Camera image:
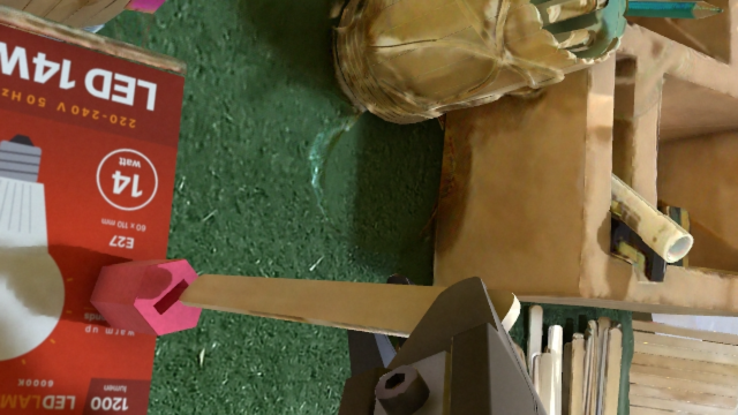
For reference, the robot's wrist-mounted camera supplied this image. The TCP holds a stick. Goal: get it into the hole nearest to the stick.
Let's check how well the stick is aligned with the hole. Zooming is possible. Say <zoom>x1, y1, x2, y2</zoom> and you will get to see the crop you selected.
<zoom>110, 200, 250, 340</zoom>
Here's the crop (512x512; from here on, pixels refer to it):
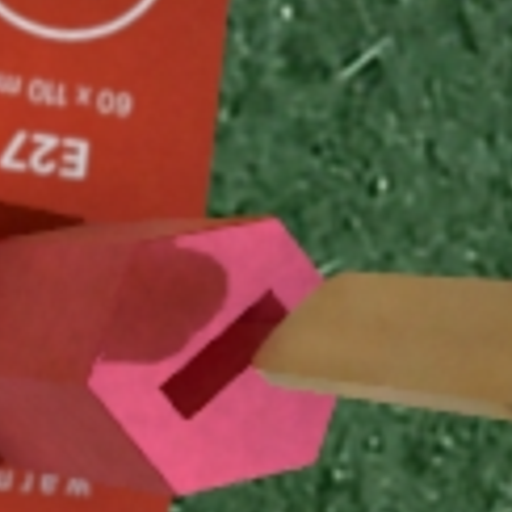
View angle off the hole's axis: 22°
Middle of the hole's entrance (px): [228, 354]

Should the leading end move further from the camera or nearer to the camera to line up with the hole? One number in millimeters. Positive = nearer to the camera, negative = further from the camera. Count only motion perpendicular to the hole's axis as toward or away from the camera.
1.9

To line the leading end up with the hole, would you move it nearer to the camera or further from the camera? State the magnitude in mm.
Nearer, 1.9 mm

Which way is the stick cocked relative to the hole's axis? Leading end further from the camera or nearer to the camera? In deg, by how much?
Further, 1°
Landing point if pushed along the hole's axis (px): [254, 326]

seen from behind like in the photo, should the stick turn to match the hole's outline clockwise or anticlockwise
clockwise

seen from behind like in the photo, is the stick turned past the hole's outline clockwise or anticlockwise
anticlockwise

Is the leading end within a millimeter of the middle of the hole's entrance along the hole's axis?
No
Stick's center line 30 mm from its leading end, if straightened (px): [473, 336]
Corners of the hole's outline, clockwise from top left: [158, 387], [270, 288], [297, 322], [186, 422]
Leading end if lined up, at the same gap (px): [266, 357]
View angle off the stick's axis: 22°
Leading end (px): [293, 327]
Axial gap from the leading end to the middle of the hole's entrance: 7.5 mm
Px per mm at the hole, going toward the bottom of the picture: 13.1
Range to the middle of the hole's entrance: 22.8 cm

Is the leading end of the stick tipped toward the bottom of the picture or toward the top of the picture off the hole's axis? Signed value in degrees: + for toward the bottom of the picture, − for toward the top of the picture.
-1
